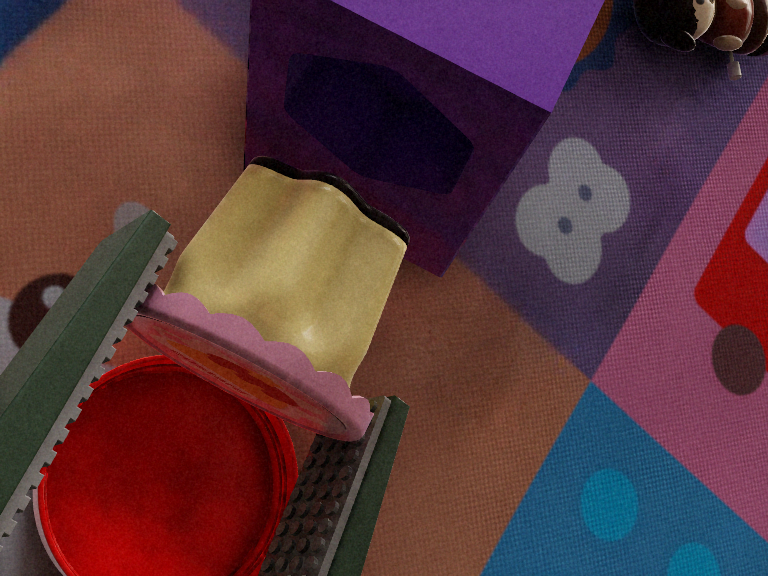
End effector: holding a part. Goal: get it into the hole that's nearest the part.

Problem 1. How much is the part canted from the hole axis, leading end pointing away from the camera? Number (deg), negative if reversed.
-4
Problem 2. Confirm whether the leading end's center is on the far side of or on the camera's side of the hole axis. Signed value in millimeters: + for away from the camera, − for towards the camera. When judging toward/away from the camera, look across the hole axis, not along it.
-1
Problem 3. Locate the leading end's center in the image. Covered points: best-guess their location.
(330, 208)
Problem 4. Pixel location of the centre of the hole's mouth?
(374, 127)
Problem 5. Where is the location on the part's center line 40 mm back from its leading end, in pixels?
(243, 367)
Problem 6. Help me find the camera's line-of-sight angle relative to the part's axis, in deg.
70°
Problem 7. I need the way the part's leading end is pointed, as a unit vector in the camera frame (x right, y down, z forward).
[0.44, -0.85, 0.29]
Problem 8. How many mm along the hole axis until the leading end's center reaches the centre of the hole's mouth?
23 mm
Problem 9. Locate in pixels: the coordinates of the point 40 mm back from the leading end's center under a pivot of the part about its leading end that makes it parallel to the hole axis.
(244, 365)
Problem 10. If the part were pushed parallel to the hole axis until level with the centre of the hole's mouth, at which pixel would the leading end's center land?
(376, 127)
